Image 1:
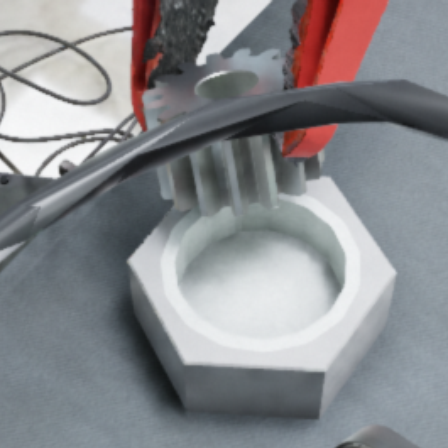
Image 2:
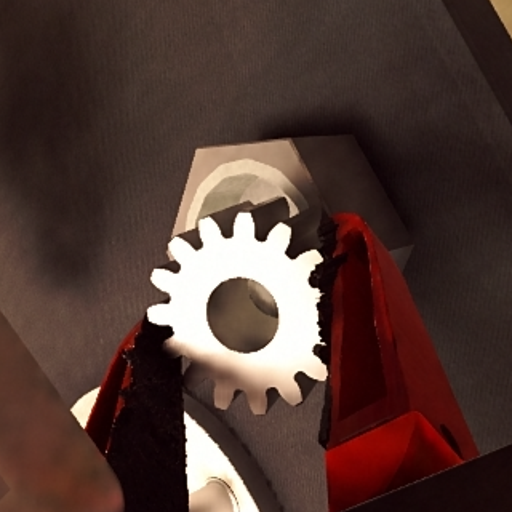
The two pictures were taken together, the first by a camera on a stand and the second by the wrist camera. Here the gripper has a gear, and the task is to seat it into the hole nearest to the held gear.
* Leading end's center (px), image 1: [241, 175]
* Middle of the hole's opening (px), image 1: [260, 265]
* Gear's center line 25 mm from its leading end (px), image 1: [226, 84]
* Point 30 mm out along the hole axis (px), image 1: [262, 193]
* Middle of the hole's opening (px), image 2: [248, 255]
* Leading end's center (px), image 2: [278, 286]
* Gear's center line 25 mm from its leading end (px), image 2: [242, 315]
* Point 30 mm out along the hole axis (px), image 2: [158, 275]
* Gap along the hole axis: 11.2 mm
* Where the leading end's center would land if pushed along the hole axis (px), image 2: [309, 277]
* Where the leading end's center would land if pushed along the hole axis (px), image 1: [241, 201]
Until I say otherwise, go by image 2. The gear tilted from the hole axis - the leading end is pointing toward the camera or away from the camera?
Away
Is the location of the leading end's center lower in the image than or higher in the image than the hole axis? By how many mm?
Lower, 9.0 mm
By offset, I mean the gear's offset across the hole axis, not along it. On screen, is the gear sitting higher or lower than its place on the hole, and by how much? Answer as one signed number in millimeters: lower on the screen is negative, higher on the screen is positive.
-9.0 mm
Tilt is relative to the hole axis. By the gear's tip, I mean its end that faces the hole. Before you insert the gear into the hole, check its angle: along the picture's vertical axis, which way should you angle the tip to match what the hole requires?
Down
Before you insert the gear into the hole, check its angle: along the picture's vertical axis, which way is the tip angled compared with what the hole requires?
Up
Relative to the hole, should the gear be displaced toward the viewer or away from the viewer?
Away from the viewer
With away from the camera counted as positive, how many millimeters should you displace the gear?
18.7 mm
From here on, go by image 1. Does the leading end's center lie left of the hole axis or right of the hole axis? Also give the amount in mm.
Left, 5.2 mm
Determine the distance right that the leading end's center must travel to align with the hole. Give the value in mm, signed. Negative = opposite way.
5.2
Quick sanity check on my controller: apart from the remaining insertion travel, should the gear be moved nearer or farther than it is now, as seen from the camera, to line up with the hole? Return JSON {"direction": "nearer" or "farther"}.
{"direction": "nearer"}
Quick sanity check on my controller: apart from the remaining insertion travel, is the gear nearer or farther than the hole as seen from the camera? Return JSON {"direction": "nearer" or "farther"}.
{"direction": "farther"}
